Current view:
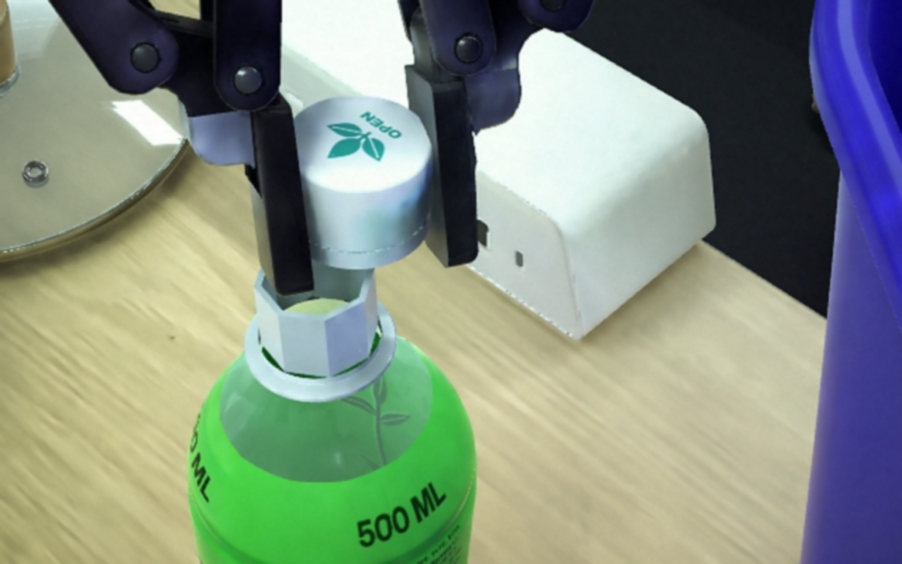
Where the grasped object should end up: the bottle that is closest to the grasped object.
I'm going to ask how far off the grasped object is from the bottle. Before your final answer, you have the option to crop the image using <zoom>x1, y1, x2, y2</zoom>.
<zoom>190, 100, 530, 440</zoom>
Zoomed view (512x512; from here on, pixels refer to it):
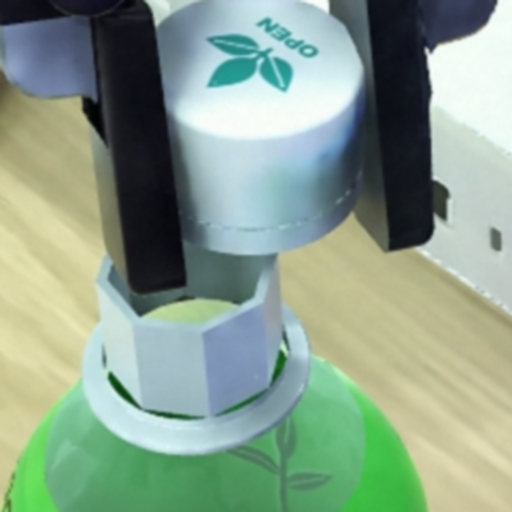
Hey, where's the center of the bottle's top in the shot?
[187, 266]
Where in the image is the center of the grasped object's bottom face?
[252, 180]
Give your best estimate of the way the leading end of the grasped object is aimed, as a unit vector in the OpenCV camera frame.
[-0.04, 0.72, 0.70]
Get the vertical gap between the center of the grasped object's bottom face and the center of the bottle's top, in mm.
6.7
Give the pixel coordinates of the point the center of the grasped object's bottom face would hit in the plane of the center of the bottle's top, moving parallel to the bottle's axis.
[254, 215]
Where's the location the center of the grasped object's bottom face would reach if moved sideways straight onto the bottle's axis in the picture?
[183, 231]
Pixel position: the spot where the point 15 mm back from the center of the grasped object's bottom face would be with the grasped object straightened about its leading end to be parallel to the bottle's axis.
[246, 97]
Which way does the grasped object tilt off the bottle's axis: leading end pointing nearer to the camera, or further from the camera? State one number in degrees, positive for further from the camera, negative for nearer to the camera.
-2
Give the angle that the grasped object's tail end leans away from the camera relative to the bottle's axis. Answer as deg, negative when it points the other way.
+2
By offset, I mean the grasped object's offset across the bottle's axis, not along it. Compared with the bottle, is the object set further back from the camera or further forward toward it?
Further back
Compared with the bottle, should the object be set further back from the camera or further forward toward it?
Further forward
